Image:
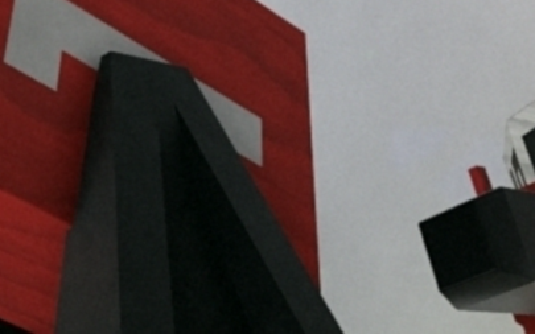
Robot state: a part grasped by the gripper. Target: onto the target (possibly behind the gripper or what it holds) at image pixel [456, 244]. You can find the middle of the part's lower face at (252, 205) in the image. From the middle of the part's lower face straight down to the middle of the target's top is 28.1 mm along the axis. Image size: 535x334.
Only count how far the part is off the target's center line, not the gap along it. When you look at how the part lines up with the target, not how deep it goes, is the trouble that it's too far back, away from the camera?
Yes
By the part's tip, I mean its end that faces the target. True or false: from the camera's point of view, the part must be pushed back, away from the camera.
False
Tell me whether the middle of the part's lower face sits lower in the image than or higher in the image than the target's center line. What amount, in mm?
1.6 mm higher
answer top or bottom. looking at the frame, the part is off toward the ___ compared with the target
top
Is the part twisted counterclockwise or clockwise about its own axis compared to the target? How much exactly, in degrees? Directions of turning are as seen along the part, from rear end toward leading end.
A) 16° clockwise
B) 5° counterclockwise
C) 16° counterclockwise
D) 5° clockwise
B
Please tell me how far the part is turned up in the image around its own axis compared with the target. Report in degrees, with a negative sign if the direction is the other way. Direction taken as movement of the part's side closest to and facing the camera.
5
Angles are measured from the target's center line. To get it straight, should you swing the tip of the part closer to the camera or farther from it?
farther
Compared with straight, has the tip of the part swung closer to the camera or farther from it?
closer
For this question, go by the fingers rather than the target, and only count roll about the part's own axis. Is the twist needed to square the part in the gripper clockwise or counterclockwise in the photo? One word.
clockwise
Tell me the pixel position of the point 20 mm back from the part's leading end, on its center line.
(121, 131)
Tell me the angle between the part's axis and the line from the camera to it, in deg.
52
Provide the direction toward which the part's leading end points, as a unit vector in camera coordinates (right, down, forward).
[0.75, 0.50, 0.42]
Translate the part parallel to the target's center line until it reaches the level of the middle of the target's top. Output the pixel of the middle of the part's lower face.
(403, 224)
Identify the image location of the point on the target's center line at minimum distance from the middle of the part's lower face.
(304, 227)
